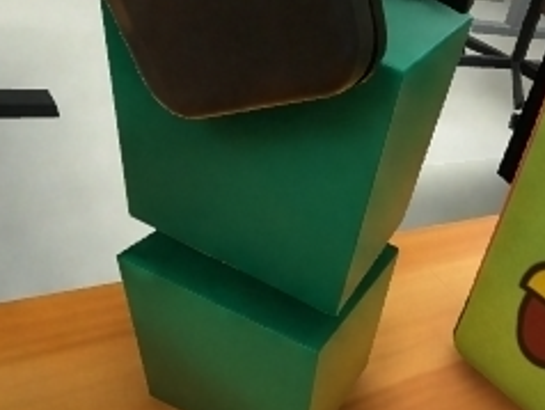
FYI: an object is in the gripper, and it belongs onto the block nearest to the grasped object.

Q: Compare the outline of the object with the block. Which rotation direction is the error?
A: Counterclockwise
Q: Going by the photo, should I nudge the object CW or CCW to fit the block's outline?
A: Nudge it 3° CW.
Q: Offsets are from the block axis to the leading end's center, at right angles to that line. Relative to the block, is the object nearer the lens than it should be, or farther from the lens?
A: Farther
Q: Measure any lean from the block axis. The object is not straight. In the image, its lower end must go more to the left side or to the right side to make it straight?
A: right
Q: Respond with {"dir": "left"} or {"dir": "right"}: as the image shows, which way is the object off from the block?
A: {"dir": "right"}
